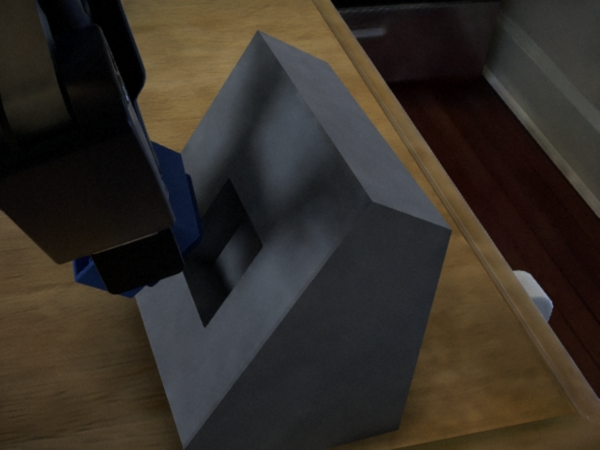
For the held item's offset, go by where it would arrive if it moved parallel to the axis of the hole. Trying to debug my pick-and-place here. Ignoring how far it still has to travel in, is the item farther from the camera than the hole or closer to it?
Farther

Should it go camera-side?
Yes.

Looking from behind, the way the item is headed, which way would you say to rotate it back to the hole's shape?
Counterclockwise.

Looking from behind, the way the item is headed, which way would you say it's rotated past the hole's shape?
Clockwise.

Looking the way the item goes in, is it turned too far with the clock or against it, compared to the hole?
With it

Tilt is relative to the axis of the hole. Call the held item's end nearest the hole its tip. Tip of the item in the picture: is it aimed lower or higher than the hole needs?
lower

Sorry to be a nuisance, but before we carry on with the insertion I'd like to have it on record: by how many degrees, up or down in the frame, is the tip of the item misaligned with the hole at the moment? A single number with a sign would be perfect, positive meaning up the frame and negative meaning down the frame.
-4°

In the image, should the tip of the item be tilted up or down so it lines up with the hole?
up

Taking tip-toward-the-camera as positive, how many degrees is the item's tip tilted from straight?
-5 degrees

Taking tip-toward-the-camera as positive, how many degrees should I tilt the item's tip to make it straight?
5 degrees

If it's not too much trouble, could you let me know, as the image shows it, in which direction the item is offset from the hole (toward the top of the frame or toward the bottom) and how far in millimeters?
Toward the top of the frame, 2.3 mm
